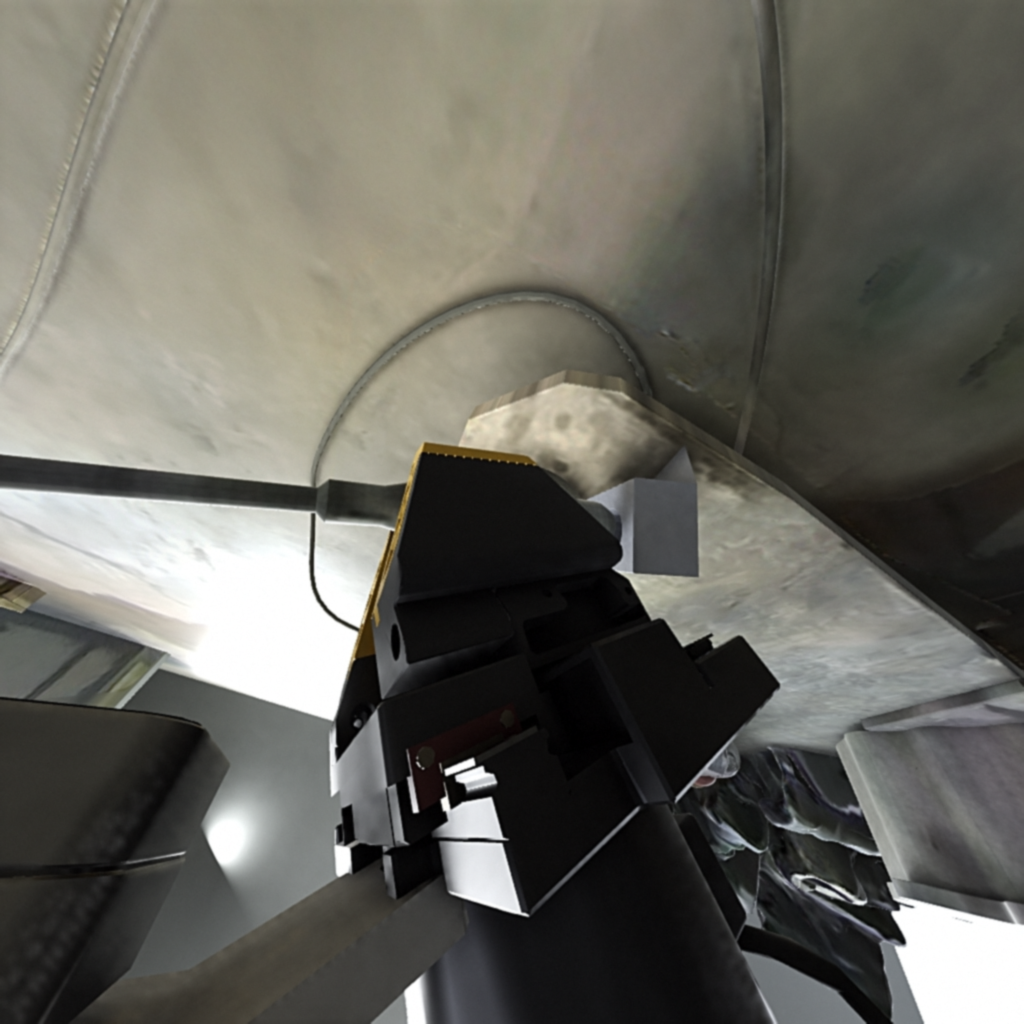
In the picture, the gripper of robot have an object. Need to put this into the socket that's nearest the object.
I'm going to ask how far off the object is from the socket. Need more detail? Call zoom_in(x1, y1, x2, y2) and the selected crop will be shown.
zoom_in(550, 470, 670, 590)
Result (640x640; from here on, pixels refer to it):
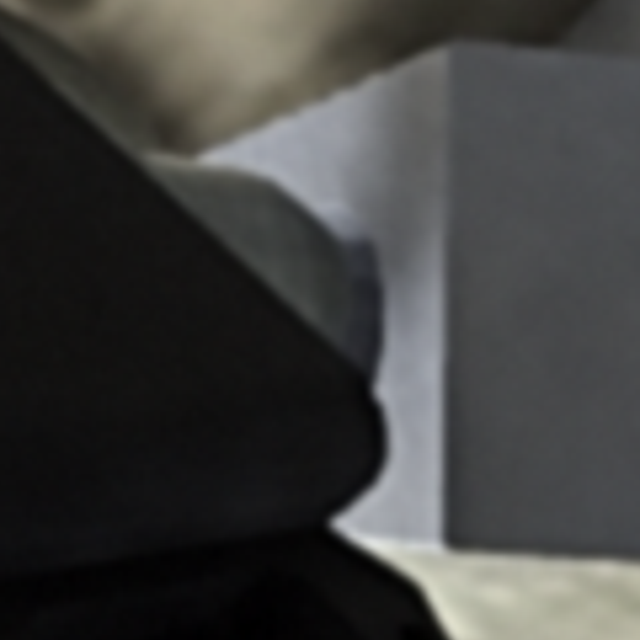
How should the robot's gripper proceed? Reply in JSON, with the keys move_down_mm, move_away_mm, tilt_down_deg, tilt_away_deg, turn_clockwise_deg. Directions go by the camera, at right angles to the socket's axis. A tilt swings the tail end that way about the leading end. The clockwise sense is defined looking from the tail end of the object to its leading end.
{"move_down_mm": 3.1, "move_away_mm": 4.8, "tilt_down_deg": 0, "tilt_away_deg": 24, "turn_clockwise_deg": 0}
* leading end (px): [279, 296]
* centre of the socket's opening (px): [321, 331]
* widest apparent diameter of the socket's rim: 261 px
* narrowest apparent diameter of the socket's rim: 116 px
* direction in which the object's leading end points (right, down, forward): [0.84, 0.08, 0.53]
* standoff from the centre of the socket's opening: 6.9 mm
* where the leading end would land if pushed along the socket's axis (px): [345, 301]
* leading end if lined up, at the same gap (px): [256, 326]
